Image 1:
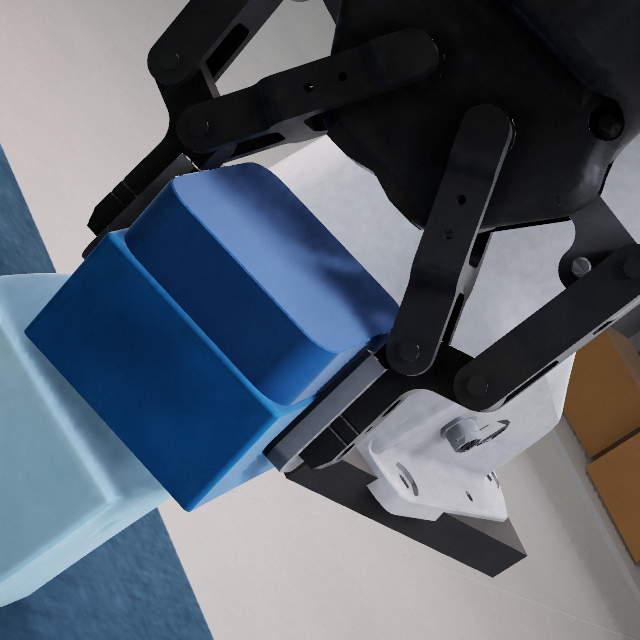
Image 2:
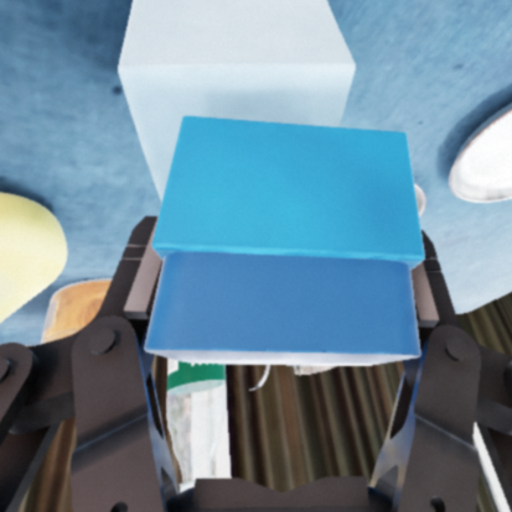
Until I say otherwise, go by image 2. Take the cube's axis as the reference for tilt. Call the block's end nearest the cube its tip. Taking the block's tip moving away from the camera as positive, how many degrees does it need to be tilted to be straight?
7.1°

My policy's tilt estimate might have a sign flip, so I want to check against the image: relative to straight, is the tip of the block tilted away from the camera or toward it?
The tip is tilted toward the camera.

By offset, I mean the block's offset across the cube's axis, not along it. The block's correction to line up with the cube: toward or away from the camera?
Toward

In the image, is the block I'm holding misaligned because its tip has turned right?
Yes

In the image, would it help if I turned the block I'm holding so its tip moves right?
No

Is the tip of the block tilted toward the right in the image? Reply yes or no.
yes

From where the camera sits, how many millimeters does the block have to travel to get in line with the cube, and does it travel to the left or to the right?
14.2 mm, to the left

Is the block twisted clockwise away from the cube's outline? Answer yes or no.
No

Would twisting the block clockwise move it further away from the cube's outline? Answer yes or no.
No
